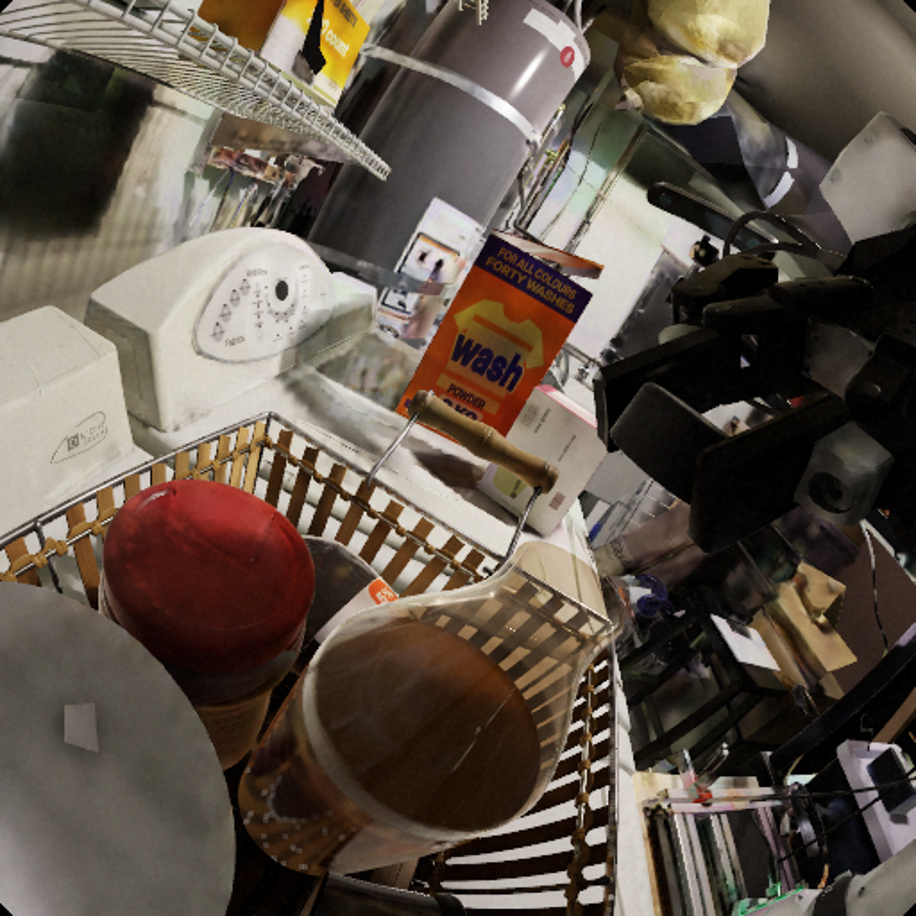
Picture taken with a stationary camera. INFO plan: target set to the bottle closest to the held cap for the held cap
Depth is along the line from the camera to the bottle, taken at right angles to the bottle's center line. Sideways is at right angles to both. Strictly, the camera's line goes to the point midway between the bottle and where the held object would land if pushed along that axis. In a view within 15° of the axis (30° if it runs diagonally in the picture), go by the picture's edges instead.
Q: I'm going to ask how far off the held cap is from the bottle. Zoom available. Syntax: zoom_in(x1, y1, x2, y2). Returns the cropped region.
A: zoom_in(460, 330, 810, 680)
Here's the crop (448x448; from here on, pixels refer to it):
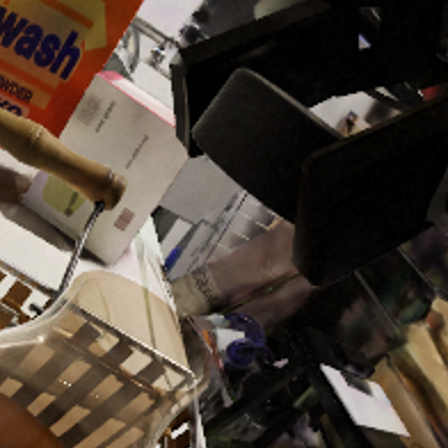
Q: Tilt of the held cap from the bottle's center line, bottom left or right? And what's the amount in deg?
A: 1° right
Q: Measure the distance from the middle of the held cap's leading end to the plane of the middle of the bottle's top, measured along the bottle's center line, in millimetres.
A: 25
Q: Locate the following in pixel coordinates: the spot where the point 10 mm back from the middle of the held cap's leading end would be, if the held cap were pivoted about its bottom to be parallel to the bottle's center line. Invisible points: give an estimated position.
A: [297, 134]
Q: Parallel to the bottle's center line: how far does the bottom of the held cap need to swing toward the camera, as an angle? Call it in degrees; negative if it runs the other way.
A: +1
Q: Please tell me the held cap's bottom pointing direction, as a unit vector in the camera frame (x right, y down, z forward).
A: [-0.45, 0.79, 0.40]
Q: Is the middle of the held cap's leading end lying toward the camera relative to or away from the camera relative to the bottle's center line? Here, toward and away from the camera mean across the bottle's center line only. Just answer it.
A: away
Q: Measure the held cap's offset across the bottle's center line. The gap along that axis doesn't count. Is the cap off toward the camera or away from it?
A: away
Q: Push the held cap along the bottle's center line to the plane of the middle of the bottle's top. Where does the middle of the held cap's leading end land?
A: [176, 289]
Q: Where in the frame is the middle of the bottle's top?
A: [143, 330]
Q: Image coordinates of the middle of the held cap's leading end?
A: [262, 182]
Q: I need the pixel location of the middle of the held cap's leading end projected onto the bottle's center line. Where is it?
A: [249, 202]
